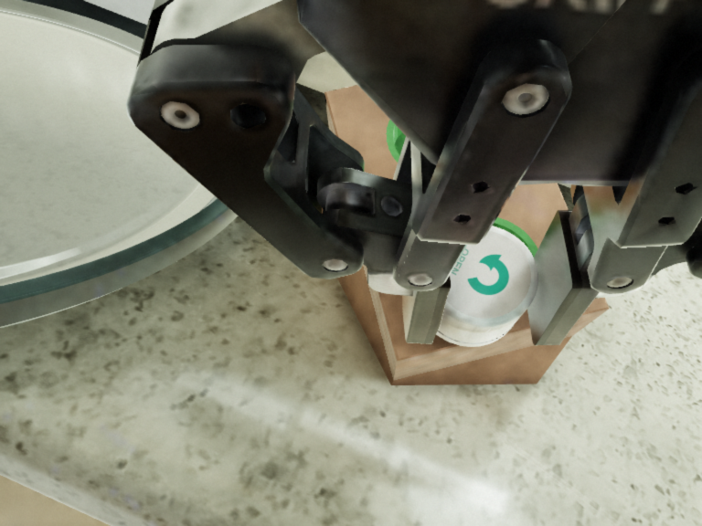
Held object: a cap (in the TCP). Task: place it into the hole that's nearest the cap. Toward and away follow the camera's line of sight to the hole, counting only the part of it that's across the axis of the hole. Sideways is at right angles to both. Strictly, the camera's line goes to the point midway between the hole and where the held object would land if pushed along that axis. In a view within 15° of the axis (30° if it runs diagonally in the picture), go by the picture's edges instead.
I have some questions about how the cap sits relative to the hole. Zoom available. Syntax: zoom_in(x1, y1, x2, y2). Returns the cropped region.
zoom_in(300, 150, 610, 460)
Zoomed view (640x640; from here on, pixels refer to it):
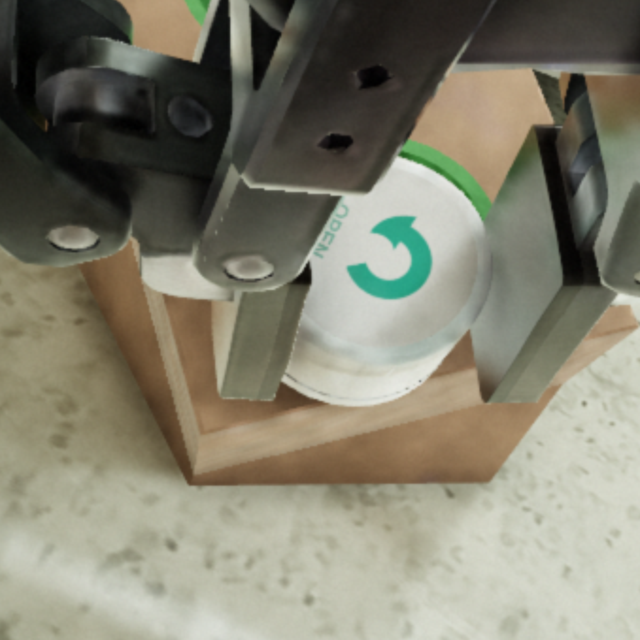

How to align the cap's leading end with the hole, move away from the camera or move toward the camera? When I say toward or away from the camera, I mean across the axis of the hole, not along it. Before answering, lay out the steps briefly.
Leading end at x=347, y=305, hole at x=381, y=239
Gap along the axis ≈ 6.2 mm
Pushed straight in, it lands at x=341, y=318
Its miss has a component of 88.0 px toward the camera
Scale that way ≈ 6.09 px/mm
Offset = 88.0 / 6.09 = 14.4 mm
Answer: away

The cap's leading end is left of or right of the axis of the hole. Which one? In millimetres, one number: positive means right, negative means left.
-0.1

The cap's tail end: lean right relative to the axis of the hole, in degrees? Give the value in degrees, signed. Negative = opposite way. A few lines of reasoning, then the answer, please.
Leading end at x=347, y=305
20 mm back along its center line: x=372, y=260
If it were straight, that would be at x=369, y=261
The difference has a component of 2.2 px right
At about 7.77 px/mm, that's 2.2 / 7.77 = 0.3 mm
Its tail end leans asin(0.3 / 20) = 1° that way, so its leading end points left
Answer: 1
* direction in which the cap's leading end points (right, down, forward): [0.02, 0.36, 0.93]
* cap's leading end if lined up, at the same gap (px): x=388, y=225
